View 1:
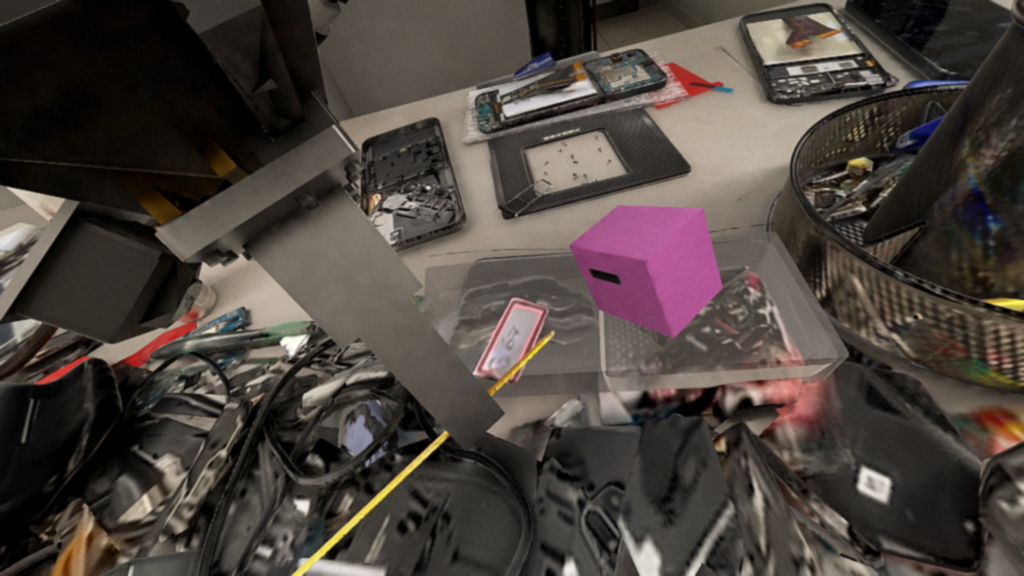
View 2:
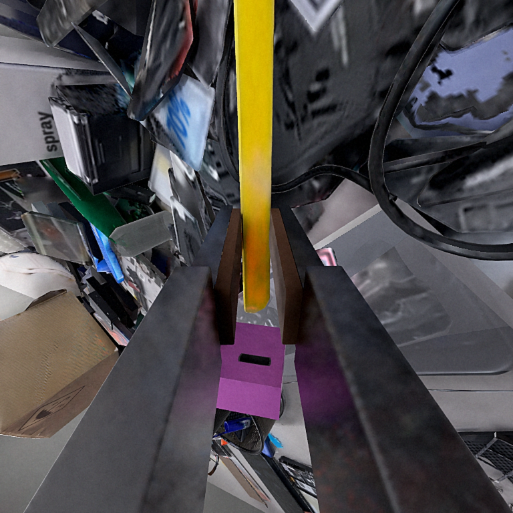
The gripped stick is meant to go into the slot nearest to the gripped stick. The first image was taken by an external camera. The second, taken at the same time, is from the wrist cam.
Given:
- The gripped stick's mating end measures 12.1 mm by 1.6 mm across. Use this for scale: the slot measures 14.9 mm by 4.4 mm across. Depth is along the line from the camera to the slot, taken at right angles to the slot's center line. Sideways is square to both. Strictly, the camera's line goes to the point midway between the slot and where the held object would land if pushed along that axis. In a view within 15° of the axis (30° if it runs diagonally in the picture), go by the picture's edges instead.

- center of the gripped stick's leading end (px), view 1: (553, 331)
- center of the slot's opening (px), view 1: (604, 276)
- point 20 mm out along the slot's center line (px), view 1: (567, 309)
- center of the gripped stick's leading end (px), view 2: (256, 312)
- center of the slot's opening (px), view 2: (254, 359)
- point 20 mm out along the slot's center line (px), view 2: (253, 332)
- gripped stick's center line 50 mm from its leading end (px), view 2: (255, 202)
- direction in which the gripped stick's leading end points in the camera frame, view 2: [0.01, 0.86, 0.51]
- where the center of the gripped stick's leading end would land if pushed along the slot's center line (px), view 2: (257, 352)
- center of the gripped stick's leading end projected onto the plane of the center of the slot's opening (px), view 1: (606, 284)
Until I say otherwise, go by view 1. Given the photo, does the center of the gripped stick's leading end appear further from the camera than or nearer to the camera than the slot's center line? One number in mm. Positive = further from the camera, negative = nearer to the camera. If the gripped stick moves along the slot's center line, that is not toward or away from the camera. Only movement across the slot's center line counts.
3
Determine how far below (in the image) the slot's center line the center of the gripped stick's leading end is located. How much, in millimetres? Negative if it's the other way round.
3
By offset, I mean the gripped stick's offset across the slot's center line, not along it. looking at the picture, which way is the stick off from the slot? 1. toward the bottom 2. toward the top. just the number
1
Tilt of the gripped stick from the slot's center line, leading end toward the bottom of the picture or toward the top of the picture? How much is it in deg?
up, 1°
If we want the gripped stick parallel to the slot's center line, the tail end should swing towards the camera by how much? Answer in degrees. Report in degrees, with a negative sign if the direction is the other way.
1
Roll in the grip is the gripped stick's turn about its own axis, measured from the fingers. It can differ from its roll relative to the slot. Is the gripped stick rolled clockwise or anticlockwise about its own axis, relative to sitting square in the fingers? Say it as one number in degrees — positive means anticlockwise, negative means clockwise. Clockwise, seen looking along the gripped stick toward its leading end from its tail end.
23
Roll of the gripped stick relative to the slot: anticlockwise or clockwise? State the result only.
anticlockwise
